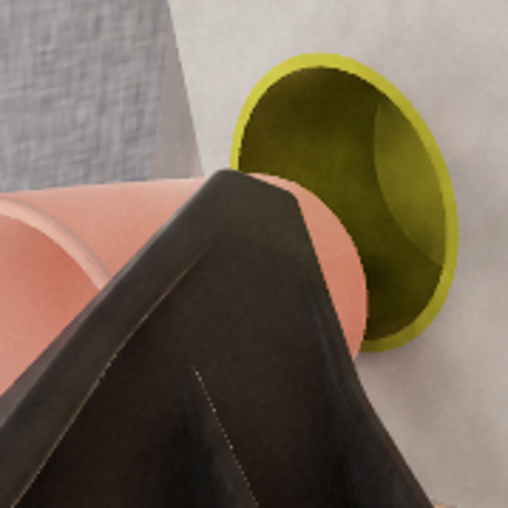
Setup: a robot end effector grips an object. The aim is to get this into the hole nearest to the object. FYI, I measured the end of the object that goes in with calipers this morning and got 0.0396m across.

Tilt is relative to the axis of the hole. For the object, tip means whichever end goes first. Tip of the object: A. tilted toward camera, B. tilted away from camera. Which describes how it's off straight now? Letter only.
B
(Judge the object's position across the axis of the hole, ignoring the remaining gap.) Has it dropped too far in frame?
Yes
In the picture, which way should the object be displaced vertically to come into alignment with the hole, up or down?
Up
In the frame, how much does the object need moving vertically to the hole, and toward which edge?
7.6 mm, toward the top edge
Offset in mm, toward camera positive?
-9.7 mm
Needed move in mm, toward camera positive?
9.7 mm
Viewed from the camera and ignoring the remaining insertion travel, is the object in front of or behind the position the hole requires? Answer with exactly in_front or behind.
behind
